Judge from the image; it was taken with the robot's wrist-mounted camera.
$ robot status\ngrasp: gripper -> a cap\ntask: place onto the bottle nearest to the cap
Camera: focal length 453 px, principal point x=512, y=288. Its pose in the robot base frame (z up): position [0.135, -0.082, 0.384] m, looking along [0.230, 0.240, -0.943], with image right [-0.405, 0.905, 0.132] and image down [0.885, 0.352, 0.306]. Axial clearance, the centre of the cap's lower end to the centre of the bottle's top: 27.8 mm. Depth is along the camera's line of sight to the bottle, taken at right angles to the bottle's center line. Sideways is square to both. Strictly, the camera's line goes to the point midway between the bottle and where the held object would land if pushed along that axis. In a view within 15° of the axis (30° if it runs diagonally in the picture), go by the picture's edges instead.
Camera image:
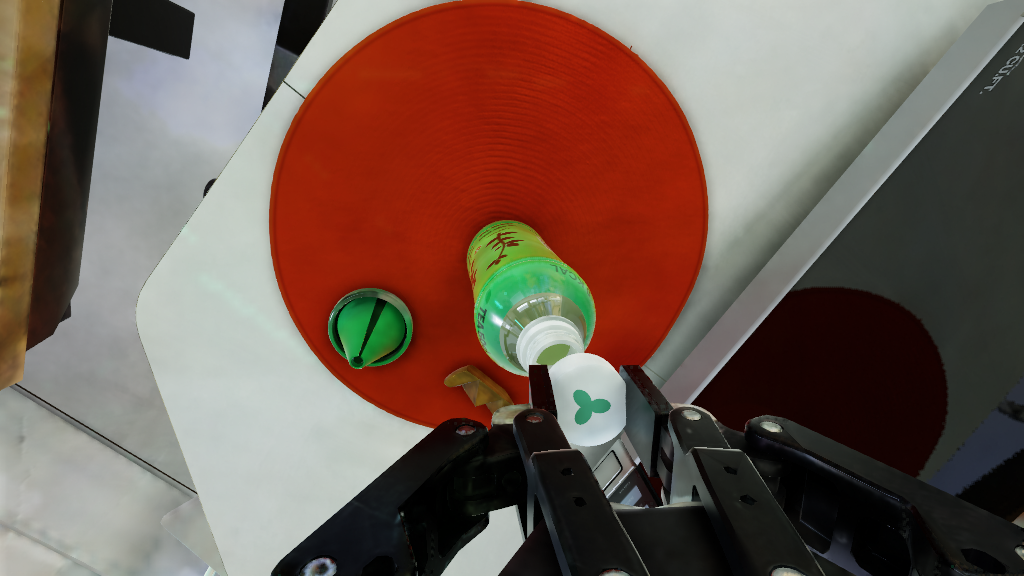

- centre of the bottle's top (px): x=558, y=365
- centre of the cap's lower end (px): x=581, y=390
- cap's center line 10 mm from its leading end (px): x=586, y=400
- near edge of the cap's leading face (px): x=564, y=356
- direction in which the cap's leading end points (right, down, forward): [-0.02, -0.11, 0.99]
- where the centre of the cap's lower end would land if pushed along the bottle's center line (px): x=564, y=358
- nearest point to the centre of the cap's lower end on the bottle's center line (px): x=575, y=399

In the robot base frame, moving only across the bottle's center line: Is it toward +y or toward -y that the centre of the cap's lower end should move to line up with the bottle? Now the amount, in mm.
0.7 mm -y

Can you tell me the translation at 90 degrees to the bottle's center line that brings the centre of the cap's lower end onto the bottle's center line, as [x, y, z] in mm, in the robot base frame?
[4.1, -0.7, 0.0]

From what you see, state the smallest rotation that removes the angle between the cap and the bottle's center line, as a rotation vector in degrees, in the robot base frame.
[-11, 8, 0]

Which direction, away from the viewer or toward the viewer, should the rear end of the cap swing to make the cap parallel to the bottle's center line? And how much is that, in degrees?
13 degrees away

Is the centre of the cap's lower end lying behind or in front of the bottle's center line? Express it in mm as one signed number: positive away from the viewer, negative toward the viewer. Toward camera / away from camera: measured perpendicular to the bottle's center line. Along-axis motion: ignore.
-2.1
